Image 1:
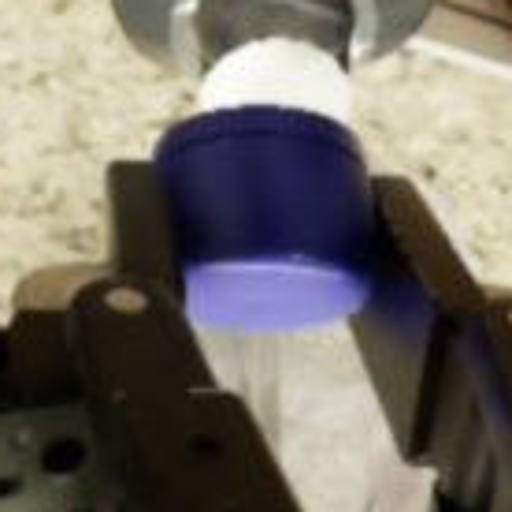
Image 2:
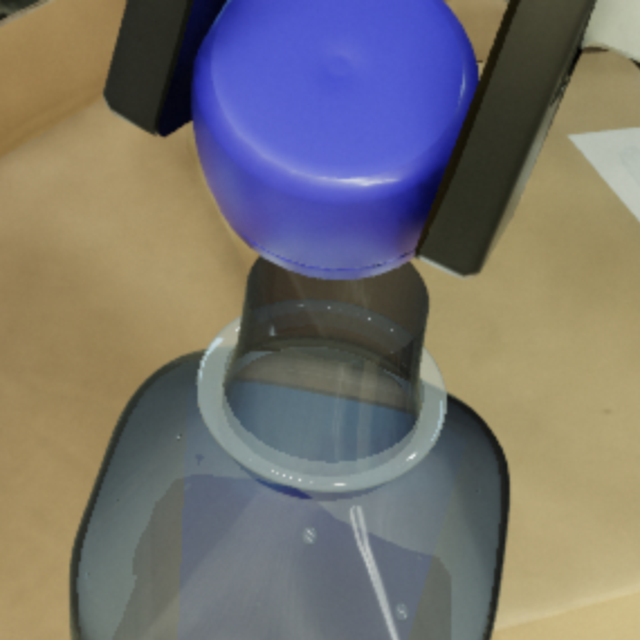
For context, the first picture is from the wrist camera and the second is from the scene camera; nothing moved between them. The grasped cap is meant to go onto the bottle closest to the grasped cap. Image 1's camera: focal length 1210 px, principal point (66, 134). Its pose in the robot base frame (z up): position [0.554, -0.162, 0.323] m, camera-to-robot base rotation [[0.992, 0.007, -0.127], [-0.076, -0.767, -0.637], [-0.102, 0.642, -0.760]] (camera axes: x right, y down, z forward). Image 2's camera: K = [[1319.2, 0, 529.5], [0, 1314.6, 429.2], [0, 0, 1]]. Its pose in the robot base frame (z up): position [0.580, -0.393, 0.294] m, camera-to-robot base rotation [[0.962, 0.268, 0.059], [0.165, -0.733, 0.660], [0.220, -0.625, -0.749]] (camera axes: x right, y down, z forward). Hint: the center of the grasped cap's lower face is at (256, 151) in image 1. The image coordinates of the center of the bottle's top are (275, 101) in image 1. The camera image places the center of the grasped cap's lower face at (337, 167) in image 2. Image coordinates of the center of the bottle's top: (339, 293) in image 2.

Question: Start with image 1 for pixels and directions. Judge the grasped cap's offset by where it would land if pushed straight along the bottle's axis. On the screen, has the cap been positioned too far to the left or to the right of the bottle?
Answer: It has been positioned too far to the left.
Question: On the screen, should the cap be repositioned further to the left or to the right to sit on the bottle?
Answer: It should be repositioned further to the right.
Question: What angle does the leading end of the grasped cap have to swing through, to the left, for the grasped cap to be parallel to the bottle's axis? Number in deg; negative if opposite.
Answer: 1
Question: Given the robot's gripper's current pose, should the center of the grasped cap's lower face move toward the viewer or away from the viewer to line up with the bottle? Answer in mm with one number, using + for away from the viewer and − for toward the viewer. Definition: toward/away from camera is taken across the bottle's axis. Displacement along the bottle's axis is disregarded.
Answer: 4
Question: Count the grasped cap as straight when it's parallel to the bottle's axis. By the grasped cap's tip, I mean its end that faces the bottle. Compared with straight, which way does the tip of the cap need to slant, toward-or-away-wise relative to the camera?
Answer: Away from the camera
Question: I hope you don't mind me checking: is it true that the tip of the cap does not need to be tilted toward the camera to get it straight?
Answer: Yes
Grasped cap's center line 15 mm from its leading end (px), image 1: (258, 253)
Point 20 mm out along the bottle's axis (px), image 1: (279, 191)
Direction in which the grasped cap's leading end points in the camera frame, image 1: [0.05, -0.89, 0.44]
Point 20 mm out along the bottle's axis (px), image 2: (359, 168)
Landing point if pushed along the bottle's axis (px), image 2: (323, 265)
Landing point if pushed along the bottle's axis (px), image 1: (254, 80)
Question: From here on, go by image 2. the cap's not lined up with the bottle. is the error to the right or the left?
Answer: to the left
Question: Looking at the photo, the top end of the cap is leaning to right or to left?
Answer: left
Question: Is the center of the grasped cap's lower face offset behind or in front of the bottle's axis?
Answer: Behind
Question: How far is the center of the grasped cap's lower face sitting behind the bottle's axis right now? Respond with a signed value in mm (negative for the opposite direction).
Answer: 4
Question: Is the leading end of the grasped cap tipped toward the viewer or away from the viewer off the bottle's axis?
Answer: Away
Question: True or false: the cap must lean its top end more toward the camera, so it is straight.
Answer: False
